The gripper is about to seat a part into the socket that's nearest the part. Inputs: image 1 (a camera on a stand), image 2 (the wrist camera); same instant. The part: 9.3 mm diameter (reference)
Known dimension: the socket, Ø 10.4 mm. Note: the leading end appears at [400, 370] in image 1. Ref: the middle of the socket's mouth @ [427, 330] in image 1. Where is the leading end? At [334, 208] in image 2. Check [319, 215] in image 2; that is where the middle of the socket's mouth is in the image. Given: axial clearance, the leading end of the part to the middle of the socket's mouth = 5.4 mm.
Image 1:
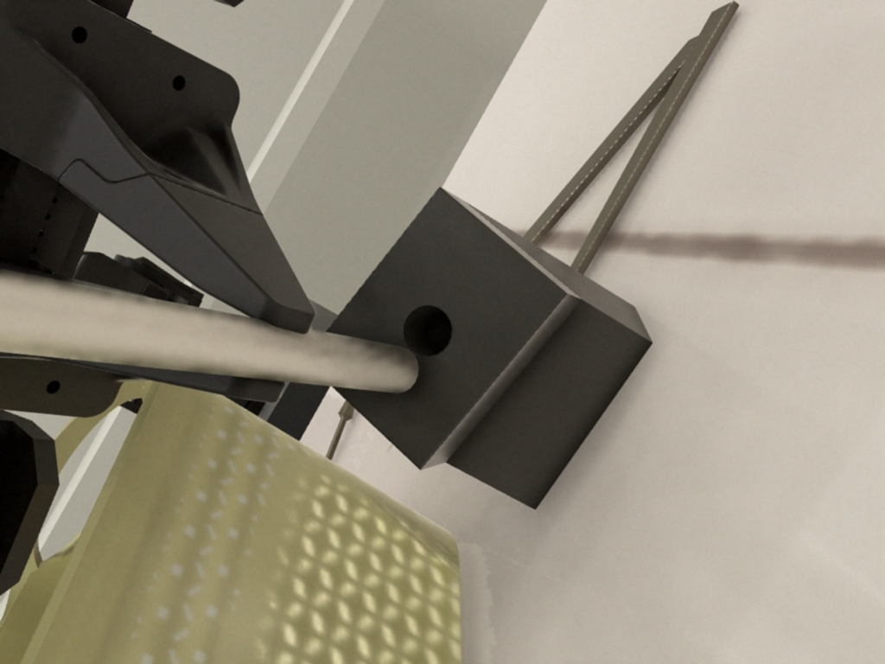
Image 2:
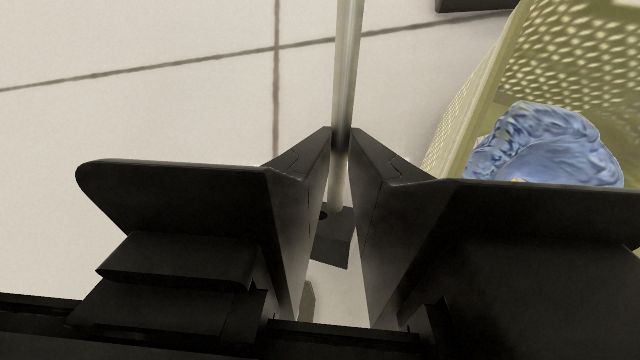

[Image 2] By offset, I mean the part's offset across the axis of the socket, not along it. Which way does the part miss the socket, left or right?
right
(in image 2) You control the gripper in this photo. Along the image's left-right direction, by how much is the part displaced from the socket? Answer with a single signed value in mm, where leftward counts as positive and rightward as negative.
-9.0 mm
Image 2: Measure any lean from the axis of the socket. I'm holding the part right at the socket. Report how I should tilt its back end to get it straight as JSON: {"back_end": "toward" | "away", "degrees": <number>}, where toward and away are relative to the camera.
{"back_end": "away", "degrees": 9.6}
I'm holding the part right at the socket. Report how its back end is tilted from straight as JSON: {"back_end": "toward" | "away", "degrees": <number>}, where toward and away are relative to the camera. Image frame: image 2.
{"back_end": "toward", "degrees": 9.6}
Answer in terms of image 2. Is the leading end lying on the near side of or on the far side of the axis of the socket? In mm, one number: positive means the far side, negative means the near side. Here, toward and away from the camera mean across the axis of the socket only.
-0.2
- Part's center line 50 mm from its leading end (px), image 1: [247, 347]
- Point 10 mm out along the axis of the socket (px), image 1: [411, 328]
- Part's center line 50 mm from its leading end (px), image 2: [341, 124]
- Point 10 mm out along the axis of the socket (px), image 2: [319, 200]
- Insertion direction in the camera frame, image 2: [-0.04, 0.92, 0.39]
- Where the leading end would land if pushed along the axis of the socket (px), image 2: [333, 216]
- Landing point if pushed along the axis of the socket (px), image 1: [409, 370]
